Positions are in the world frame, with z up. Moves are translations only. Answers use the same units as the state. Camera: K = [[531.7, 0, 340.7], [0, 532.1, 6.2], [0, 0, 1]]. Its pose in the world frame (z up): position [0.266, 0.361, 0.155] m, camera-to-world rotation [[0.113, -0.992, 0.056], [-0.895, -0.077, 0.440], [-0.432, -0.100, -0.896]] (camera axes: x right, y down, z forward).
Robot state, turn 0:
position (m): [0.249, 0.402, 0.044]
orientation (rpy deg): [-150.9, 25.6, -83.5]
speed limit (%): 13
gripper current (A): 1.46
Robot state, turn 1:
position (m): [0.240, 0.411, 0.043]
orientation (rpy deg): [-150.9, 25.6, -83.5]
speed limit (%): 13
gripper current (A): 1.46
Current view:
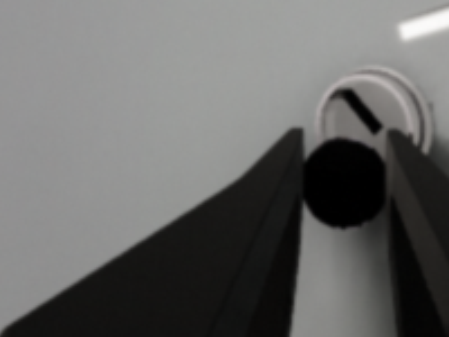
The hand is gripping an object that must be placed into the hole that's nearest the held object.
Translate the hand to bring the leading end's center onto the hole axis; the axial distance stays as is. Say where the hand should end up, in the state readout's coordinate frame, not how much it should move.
[0.252, 0.410, 0.043]
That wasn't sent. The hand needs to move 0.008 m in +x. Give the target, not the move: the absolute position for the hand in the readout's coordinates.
[0.248, 0.411, 0.043]
